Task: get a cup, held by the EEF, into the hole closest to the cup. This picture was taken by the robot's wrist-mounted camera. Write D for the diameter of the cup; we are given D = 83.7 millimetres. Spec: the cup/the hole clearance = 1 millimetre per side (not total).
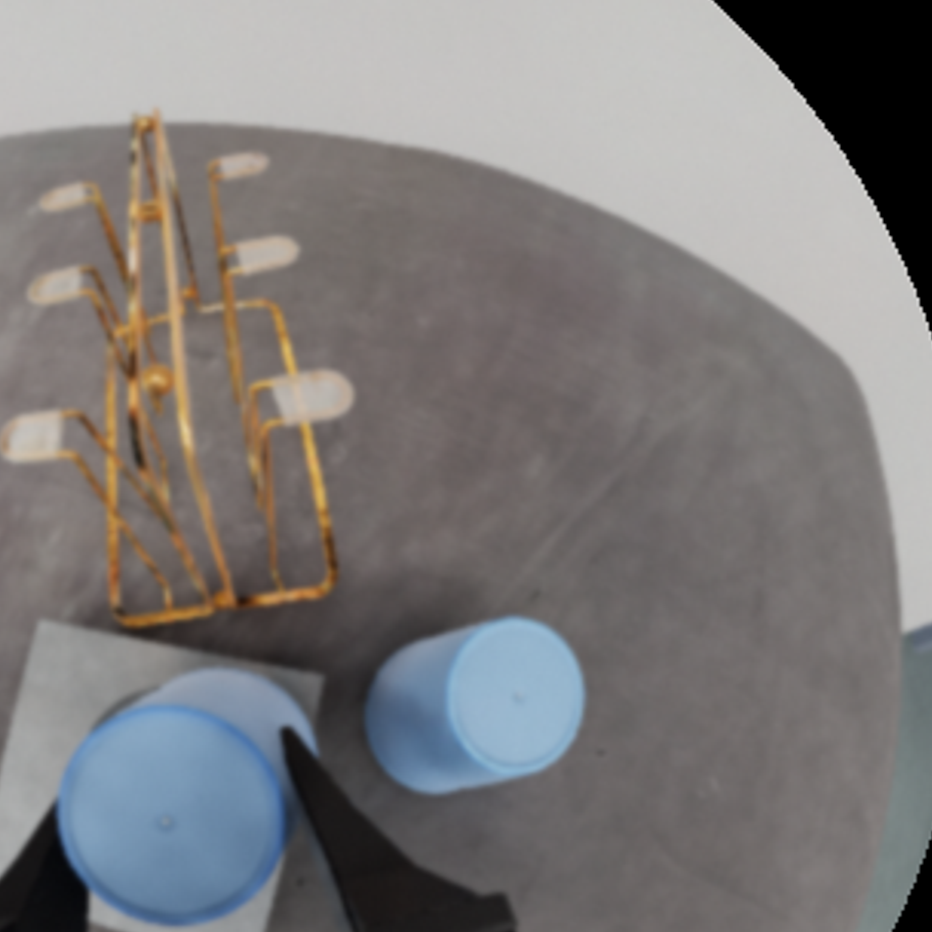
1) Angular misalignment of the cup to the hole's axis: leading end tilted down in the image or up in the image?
up
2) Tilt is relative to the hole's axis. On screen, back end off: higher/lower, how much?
Lower, 5°
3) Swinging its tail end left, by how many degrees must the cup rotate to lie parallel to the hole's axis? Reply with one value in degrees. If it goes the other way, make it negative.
0
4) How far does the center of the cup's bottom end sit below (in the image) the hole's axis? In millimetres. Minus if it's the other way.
-7
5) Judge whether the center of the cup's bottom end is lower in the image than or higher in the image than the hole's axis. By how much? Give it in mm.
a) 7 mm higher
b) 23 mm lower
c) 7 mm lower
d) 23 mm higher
a
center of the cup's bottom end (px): [219, 764]
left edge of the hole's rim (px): [77, 776]
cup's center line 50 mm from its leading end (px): [201, 783]
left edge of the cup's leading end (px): [124, 763]
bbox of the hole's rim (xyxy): [77, 686, 263, 871]
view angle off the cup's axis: 10°
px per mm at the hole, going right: 2.2
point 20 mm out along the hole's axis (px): [156, 782]
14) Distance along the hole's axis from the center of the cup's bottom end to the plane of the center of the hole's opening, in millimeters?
Can't tell exactly from nearly end-on: probably 0 to 20 mm. A look from the side would settle it.
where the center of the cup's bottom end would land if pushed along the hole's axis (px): [221, 764]
